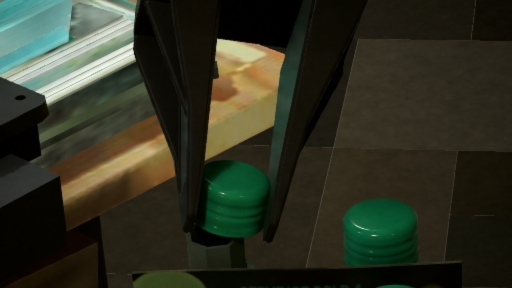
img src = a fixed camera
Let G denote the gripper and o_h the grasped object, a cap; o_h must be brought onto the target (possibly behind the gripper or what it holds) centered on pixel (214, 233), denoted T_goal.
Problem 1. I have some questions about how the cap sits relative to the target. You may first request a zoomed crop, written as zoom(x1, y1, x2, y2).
zoom(160, 138, 310, 288)
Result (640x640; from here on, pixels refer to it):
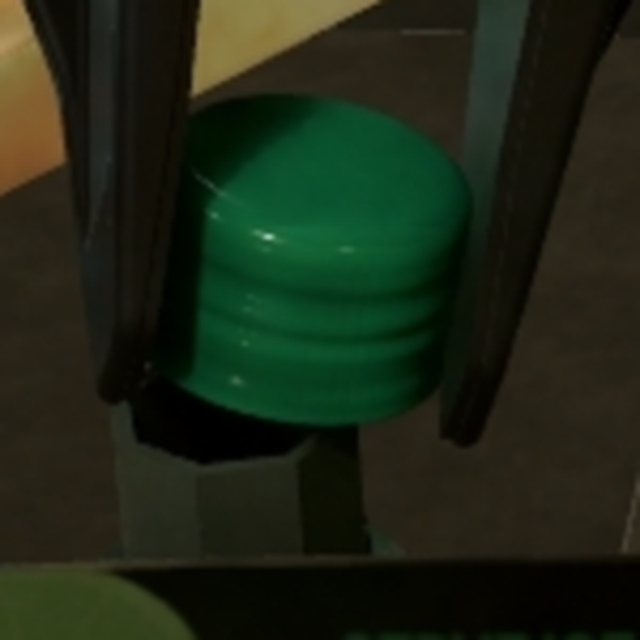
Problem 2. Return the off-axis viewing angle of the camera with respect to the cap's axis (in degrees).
61.0
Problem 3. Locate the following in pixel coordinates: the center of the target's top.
[232, 407]
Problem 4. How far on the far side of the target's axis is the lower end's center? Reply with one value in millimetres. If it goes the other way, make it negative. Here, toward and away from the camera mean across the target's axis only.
2
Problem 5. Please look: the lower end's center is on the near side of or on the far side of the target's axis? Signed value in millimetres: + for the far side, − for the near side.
2
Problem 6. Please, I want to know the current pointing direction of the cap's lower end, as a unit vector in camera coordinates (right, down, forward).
[-0.17, 0.88, 0.45]
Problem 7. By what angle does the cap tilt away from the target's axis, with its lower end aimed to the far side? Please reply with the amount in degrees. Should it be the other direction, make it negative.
-0.8
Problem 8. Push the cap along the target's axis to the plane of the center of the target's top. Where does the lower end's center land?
[288, 386]
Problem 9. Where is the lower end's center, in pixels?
[284, 343]
